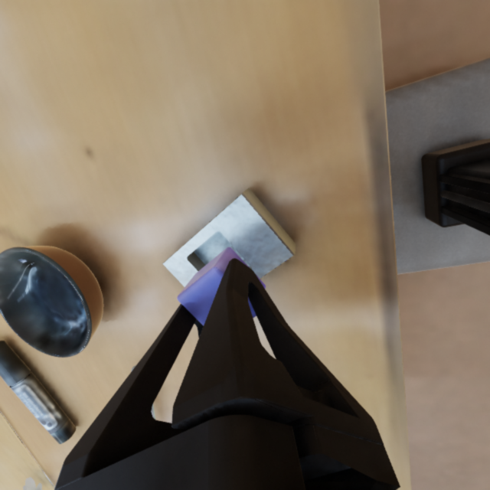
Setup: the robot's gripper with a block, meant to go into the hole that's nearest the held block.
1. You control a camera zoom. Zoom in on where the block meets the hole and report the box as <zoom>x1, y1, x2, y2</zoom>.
<zoom>200, 200, 400, 400</zoom>
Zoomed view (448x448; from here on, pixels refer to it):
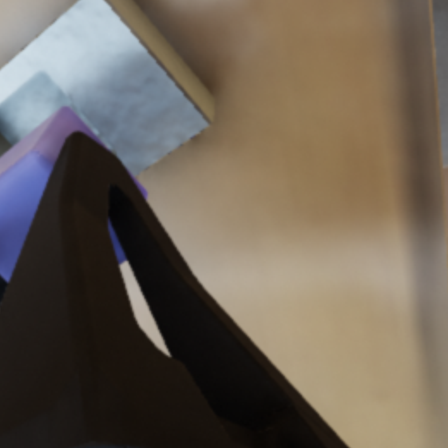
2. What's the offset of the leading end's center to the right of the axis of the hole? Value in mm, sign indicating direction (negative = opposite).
11.4
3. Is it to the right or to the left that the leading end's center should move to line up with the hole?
left
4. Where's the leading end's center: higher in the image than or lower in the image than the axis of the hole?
lower
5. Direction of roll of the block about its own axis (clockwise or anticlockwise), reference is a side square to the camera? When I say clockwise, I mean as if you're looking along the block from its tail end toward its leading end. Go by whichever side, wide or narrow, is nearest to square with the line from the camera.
clockwise
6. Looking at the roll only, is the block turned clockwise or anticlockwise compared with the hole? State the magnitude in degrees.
anticlockwise, 1°
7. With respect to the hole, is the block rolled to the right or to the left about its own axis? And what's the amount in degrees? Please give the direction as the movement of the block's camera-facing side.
left, 1°
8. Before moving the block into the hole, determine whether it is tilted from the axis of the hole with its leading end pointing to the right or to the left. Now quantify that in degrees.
left, 1°
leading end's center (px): [68, 178]
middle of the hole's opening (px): [42, 143]
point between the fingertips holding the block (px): [45, 182]
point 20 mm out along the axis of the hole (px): [18, 177]
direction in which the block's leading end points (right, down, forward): [0.19, -0.35, 0.92]
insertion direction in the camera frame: [0.20, -0.35, 0.91]
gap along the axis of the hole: 15.8 mm
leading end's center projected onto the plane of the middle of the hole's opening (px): [83, 151]
